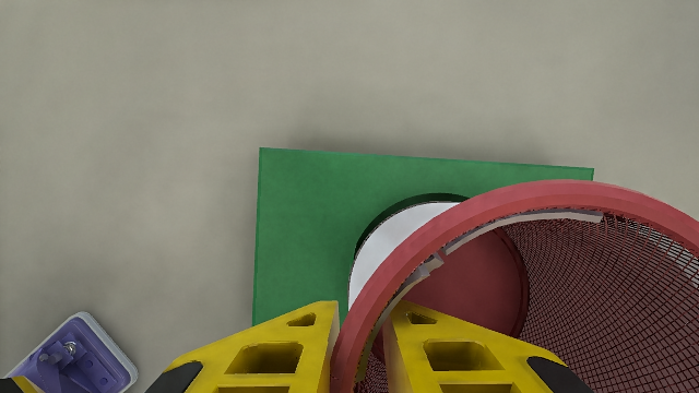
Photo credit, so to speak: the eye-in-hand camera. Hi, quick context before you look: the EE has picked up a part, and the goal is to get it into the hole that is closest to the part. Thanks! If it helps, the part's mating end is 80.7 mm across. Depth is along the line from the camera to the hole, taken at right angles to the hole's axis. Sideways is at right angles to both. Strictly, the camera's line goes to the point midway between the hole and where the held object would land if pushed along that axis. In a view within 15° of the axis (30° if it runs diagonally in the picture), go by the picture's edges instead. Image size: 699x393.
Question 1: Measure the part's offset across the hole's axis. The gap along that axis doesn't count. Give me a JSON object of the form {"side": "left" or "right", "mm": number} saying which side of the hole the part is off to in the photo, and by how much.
{"side": "left", "mm": 1.4}

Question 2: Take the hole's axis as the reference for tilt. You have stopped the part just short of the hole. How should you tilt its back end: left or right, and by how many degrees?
Left, 8°

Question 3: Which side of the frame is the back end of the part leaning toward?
Right

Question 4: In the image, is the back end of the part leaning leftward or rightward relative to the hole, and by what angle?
Rightward, 8°
